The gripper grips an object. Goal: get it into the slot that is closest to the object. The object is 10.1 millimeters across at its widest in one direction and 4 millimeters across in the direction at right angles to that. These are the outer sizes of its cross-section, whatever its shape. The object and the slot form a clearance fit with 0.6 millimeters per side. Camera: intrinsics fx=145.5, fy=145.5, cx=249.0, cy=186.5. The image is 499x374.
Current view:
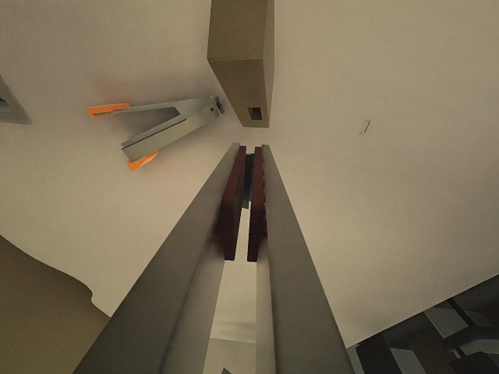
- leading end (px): (251, 154)
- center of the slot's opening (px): (255, 114)
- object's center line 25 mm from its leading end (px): (248, 202)
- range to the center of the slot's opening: 7.2 cm
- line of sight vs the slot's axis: 65°
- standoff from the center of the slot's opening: 16.6 mm
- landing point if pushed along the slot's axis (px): (254, 118)
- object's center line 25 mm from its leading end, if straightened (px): (246, 206)

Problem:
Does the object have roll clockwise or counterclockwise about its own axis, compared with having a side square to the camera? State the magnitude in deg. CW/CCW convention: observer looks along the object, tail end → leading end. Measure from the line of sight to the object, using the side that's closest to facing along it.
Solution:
counterclockwise, 18°

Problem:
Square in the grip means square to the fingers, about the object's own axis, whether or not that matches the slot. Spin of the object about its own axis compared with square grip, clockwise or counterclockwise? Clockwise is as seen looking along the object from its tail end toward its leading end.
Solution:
counterclockwise

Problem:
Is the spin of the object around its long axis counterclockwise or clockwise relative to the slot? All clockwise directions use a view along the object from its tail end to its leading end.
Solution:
counterclockwise

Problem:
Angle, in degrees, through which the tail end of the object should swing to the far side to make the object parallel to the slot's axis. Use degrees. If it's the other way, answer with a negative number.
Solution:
-16

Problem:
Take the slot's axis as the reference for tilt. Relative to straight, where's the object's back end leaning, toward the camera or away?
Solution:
It's leaning away from the camera.

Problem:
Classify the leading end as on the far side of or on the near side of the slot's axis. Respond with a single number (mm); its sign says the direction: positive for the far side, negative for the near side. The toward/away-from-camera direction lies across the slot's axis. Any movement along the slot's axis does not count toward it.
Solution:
4.2

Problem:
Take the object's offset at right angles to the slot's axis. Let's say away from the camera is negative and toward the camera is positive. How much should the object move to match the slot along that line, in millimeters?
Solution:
+4.2 mm
